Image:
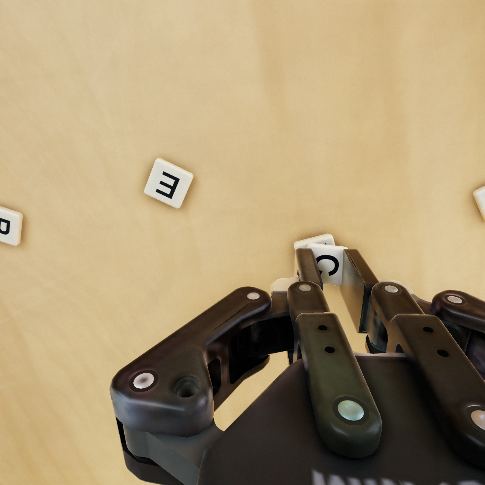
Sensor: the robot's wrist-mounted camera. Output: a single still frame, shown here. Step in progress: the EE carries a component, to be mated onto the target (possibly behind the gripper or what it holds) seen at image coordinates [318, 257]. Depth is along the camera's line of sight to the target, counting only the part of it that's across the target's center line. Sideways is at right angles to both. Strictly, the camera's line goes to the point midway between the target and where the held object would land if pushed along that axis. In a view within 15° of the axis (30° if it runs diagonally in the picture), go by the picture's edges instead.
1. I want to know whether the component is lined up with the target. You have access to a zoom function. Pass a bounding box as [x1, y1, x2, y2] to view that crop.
[280, 190, 390, 300]
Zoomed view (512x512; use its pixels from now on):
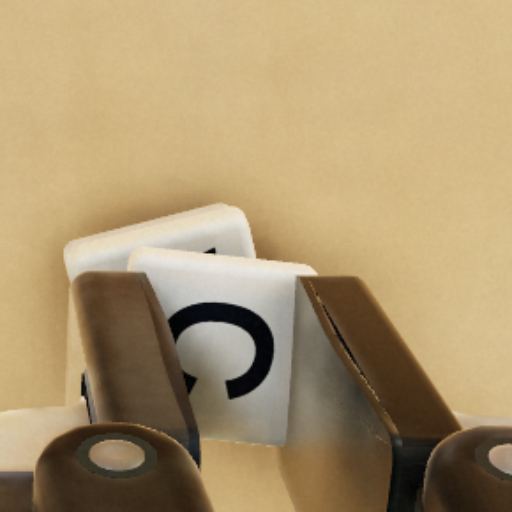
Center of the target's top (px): (177, 315)
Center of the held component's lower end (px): (207, 341)
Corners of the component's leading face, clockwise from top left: (129, 242), (316, 263), (284, 436), (102, 416)
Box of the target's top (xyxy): [69, 215, 282, 409]
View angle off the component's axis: 21 deg
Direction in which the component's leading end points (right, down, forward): [0.05, -0.26, 0.96]
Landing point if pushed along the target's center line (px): (196, 306)

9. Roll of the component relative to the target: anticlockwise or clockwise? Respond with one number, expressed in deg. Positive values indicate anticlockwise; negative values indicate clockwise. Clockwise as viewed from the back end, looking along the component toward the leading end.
-22

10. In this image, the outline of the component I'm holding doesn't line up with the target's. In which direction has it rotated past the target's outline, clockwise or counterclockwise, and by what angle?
Clockwise, 22°.

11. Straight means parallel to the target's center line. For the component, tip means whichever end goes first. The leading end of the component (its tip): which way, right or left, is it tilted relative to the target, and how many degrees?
Left, 3°

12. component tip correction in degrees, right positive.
3

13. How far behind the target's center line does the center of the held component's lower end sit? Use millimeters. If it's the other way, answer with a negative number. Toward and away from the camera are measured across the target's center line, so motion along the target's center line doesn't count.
0

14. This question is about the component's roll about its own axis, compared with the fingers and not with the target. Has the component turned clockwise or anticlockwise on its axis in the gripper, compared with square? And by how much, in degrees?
Clockwise, 6 deg

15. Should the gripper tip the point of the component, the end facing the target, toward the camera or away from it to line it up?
Toward the camera
